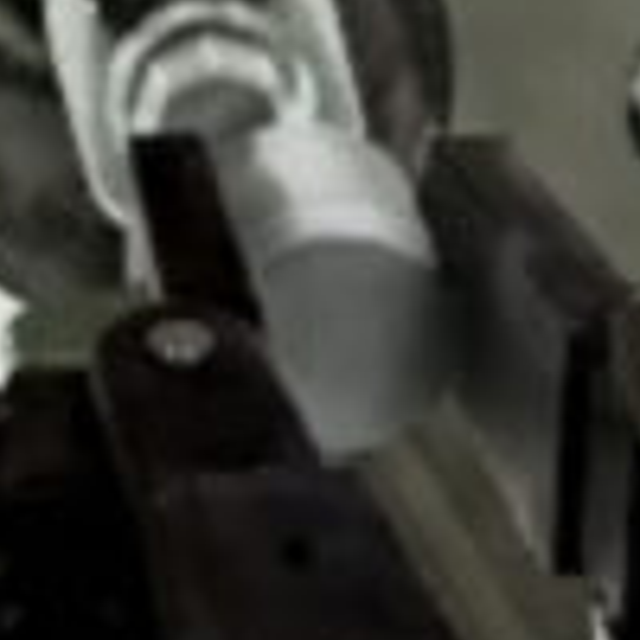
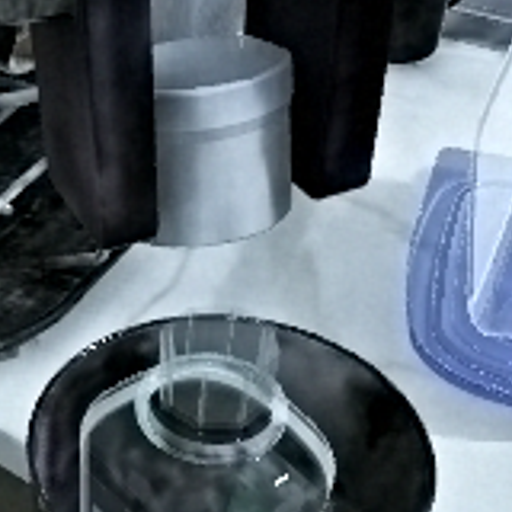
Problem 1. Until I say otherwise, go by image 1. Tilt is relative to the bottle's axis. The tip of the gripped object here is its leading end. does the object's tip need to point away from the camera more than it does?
yes
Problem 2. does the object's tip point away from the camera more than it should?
no
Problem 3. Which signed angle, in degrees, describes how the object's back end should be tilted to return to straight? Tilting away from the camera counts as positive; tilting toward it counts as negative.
-13°
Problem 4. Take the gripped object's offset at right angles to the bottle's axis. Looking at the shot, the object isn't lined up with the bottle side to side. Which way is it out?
Right
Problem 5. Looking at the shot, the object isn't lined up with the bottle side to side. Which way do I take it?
Left
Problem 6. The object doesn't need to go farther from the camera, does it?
No, it doesn't.
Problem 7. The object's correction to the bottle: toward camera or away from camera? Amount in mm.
Toward camera, 1.7 mm.
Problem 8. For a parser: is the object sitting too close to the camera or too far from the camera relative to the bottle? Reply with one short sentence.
It is too far from the camera.
